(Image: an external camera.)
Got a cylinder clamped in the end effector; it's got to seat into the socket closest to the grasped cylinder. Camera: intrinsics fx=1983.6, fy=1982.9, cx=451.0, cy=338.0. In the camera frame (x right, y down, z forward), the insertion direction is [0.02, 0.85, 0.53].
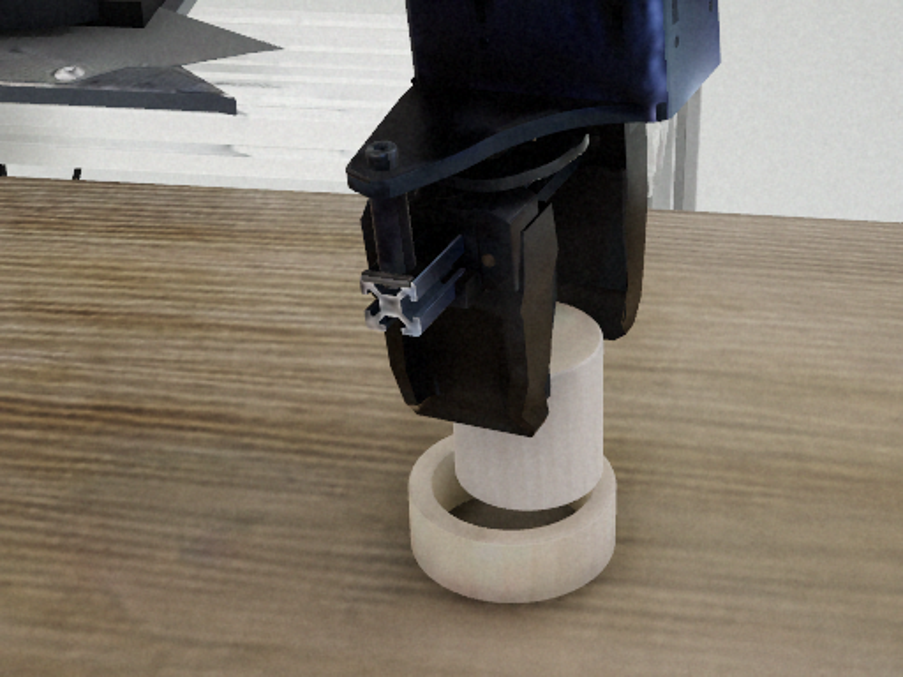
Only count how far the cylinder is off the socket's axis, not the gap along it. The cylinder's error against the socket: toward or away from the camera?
Toward
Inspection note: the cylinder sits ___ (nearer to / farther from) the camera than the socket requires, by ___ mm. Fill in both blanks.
Nearer to, 1 mm
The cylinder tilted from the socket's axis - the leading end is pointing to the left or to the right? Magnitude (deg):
0.8 degrees right
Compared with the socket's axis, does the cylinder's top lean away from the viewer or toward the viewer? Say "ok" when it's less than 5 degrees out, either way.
ok
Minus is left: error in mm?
3 mm
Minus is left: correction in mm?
-3 mm
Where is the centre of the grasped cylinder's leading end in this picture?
(528, 467)
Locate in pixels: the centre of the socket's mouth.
(512, 479)
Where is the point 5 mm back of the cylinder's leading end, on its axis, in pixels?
(528, 446)
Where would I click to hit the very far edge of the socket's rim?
(512, 433)
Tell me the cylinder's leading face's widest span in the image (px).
148
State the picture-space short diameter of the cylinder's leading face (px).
85
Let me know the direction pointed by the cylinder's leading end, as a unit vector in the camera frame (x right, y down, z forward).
[0.04, 0.85, 0.52]
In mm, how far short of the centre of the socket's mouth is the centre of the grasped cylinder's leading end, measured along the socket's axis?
4 mm
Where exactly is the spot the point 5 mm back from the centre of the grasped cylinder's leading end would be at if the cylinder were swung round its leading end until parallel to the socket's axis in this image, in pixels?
(528, 446)
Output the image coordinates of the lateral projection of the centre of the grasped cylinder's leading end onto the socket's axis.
(512, 463)
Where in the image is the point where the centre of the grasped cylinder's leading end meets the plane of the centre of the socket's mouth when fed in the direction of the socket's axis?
(529, 483)
